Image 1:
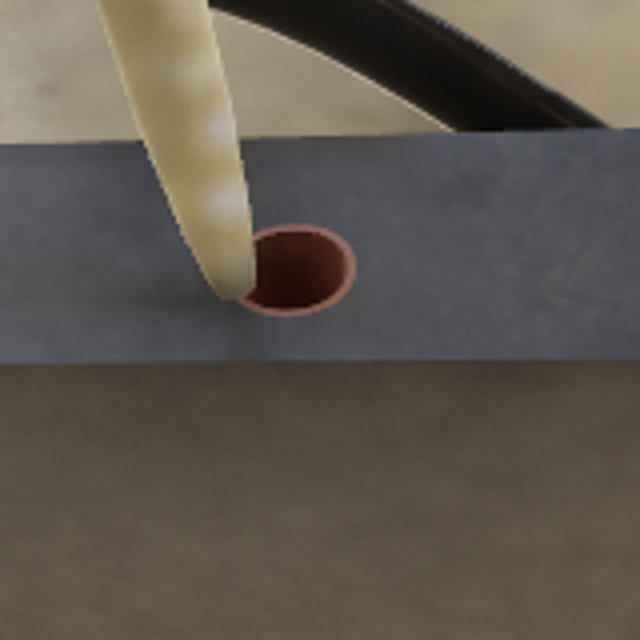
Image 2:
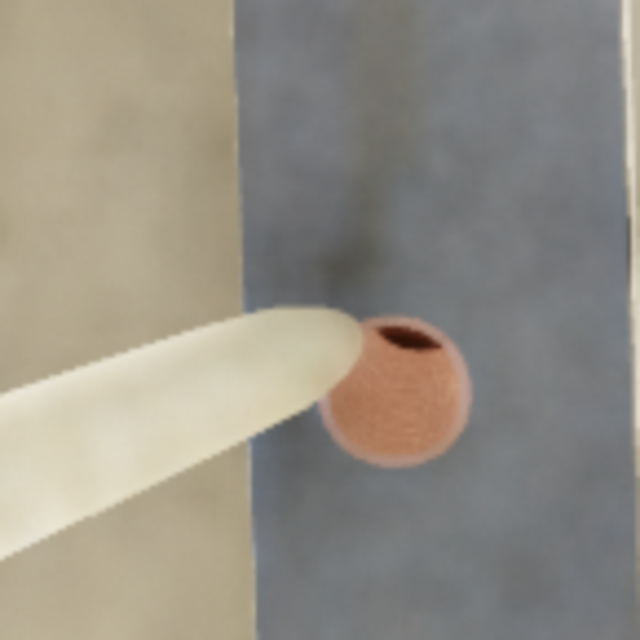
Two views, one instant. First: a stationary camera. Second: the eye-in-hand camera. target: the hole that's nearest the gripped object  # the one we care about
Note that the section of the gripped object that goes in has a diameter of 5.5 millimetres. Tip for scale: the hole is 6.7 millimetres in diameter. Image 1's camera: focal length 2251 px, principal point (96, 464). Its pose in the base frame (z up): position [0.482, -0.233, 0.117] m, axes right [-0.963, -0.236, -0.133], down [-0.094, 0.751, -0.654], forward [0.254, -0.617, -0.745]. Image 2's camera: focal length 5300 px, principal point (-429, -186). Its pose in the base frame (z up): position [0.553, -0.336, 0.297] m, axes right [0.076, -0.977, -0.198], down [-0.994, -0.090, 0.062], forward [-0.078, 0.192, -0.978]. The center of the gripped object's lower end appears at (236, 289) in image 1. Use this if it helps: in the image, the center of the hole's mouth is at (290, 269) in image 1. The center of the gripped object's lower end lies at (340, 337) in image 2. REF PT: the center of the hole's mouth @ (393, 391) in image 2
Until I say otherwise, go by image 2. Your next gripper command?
Tilt the gripped object's back end 8 deg right and 5 deg down in the image, pivoting on its leading end. Move the gripped object 2.7 mm right and 2.9 mm down in the image. Then slide it straight in.

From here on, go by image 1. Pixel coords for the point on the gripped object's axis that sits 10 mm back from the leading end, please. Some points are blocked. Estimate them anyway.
(203, 179)

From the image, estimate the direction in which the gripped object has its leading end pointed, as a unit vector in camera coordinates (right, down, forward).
[0.23, 0.54, 0.81]

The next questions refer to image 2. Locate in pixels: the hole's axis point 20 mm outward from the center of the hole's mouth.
(374, 461)

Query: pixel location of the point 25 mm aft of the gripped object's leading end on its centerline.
(238, 376)

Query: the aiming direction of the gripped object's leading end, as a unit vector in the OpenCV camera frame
[0.33, 0.02, 0.94]

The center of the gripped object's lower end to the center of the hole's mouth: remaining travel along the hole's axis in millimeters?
0.9 mm

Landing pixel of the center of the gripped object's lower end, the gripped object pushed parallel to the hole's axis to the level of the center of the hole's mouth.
(341, 334)

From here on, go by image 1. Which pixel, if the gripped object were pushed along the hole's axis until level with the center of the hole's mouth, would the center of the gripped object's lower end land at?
(237, 300)
